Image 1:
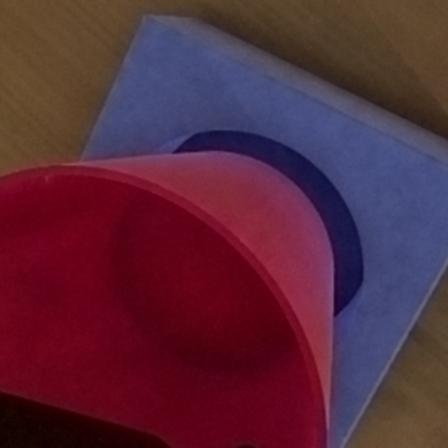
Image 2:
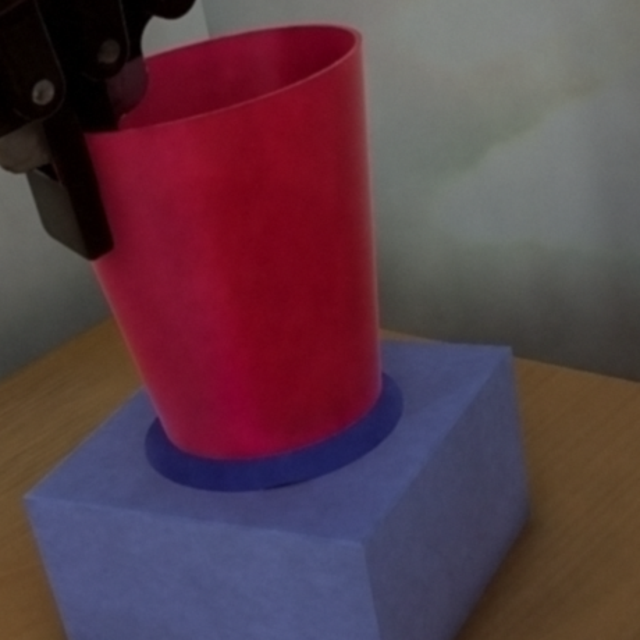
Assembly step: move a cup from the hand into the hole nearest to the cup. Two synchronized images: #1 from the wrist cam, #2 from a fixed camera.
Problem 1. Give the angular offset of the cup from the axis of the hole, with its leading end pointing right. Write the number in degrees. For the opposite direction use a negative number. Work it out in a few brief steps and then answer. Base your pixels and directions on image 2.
Leading end at [272, 404]
50 mm back along its center line: [228, 220]
If it were straight, that would be at [233, 222]
The difference has a component of 4.5 px left
At about 4.2 px/mm, that's 4.5 / 4.2 = 1.1 mm
Its back end leans asin(1.1 / 50) = 1° that way, so its leading end points right
Final answer: 1

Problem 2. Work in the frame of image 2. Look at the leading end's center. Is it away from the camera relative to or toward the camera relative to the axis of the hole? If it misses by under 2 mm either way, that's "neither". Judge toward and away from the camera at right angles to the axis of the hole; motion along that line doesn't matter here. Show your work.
Image 2: leading end at [272, 404], hole at [272, 419]
Image 1: leading end at [219, 263], hole at [226, 262]
Let g be the gap along the axis, d the offset away from image 2's camera, and s the offset to the right in image 2
s ≈ 0.9 mm
In image 2 it looks 3.9 mm out along the axis: 0.88 g + 0.48 d = 3.9
In image 1 it looks -1.2 mm across the axis (right is positive): -0.67 d - 0.74 s = -1.2
Solving: g = 4.0 mm, d = 0.8 mm
Final answer: neither

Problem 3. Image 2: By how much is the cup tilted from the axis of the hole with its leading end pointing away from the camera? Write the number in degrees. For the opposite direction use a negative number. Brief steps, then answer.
Leading end at [272, 404]
50 mm back along its center line: [228, 220]
If it were straight, that would be at [233, 222]
The difference has a component of 3.2 px away from the camera
At about 1.47 px/mm, that's 3.2 / 1.47 = 2.2 mm
Its back end leans asin(2.2 / 50) = 3° that way, so its leading end points toward the camera
Final answer: -3
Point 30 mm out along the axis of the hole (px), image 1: [197, 295]
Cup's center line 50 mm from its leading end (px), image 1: [152, 330]
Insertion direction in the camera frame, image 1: [0.31, -0.11, 0.94]
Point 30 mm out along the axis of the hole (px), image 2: [249, 314]
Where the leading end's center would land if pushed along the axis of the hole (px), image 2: [275, 417]
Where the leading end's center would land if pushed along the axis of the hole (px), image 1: [222, 259]

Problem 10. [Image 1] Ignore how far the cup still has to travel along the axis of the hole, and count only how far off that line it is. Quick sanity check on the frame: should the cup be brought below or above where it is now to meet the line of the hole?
Below

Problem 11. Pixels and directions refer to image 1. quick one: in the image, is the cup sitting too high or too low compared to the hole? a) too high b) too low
a
